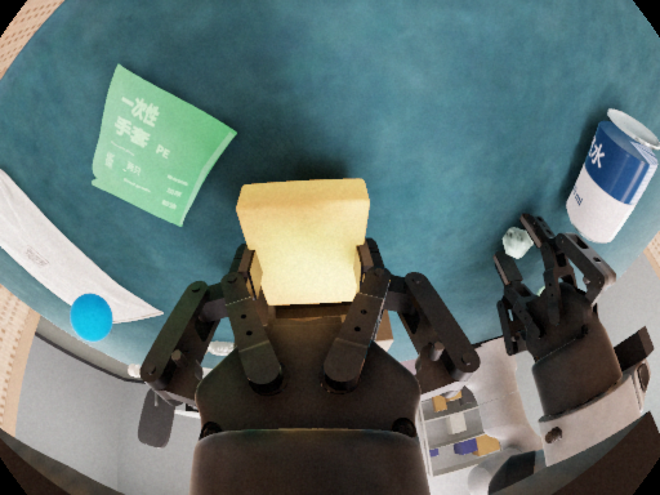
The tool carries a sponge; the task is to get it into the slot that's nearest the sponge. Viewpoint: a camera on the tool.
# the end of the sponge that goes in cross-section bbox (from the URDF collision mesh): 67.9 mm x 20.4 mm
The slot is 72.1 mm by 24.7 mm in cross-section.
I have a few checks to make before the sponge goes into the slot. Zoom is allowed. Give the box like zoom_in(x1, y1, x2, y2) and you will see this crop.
zoom_in(200, 130, 410, 340)
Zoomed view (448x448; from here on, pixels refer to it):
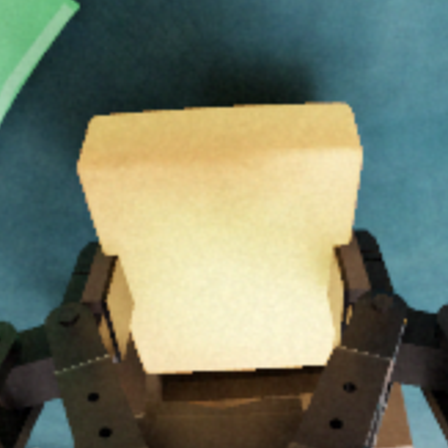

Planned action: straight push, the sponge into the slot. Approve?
Not yet. Move the sponge 2.4 mm to the near side. Then slide it straight in.

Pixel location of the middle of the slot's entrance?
[238, 370]

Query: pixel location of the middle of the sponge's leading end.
[236, 347]

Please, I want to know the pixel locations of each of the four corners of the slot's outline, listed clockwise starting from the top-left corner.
[148, 347], [327, 335], [336, 391], [145, 403]

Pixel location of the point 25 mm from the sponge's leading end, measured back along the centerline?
[231, 309]

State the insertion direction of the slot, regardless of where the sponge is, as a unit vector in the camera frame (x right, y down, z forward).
[0.00, 0.64, 0.77]

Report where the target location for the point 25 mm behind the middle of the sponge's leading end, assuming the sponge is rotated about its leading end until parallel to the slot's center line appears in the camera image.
[232, 309]

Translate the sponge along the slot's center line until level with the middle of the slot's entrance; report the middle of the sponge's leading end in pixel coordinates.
[239, 364]

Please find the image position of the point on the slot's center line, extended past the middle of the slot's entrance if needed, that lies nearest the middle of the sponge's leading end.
[236, 352]
